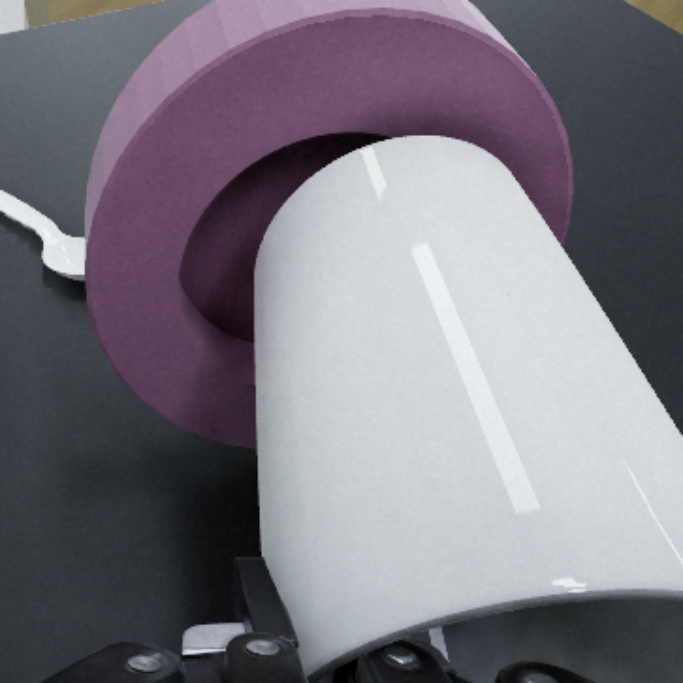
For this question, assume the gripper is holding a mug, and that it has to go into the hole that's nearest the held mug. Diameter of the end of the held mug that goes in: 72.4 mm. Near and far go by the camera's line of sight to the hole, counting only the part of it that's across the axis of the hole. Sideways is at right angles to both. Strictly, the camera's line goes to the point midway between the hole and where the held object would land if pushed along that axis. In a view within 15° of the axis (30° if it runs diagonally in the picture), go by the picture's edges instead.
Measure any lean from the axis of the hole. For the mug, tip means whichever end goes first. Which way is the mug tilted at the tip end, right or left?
Right

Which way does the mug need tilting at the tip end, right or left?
Left

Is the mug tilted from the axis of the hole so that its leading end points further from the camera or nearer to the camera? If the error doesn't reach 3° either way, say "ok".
Nearer

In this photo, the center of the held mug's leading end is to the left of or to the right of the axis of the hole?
Right

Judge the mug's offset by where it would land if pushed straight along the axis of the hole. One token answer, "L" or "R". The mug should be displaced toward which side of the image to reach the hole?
L

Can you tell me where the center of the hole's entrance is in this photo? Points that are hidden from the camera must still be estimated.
(319, 278)

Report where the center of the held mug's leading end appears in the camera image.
(384, 259)

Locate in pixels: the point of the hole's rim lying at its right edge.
(466, 210)

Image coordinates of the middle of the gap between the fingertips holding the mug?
(276, 604)

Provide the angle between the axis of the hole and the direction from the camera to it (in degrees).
34.9°

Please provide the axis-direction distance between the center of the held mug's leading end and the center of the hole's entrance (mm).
3.2 mm

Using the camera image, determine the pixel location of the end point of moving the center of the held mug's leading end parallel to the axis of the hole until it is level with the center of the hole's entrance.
(381, 253)
